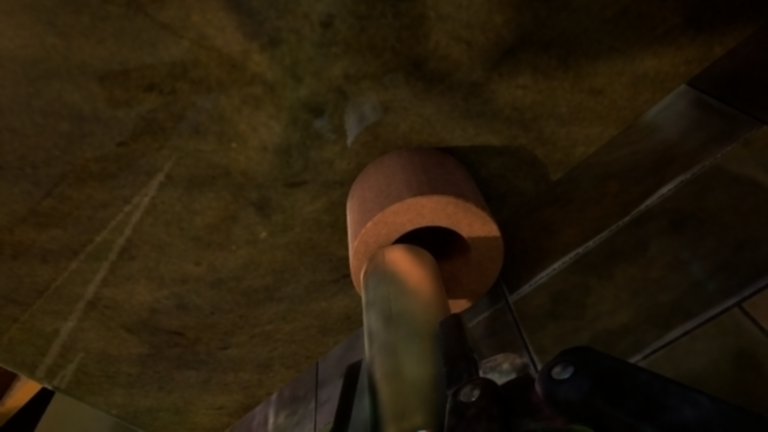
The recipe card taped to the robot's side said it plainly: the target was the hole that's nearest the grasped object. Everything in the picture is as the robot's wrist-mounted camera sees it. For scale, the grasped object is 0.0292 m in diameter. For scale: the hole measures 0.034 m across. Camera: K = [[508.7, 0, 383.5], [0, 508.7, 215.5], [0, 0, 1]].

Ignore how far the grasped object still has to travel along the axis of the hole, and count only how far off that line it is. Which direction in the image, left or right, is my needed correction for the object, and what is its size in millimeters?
Right, 11.2 mm

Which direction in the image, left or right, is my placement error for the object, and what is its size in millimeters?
Left, 11.2 mm

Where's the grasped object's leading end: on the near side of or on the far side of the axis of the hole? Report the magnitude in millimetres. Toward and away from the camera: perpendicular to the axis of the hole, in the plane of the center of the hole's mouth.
Far side, 1.1 mm

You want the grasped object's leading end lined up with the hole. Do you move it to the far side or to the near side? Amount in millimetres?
Near side, 1.1 mm

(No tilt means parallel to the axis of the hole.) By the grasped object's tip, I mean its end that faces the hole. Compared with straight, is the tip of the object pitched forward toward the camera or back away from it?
The tip is pitched back away from the camera.

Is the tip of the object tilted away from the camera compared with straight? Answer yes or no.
yes

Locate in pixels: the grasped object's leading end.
[399, 275]

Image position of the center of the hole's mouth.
[428, 263]

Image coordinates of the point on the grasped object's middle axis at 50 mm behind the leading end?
[417, 380]

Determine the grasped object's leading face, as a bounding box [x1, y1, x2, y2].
[360, 242, 438, 305]

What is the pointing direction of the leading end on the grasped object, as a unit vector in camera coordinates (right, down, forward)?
[-0.07, -0.50, 0.86]

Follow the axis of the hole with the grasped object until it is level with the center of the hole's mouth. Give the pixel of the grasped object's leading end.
[399, 272]

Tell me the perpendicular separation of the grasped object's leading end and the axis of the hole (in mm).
11.3 mm

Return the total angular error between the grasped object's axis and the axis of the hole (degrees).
2°
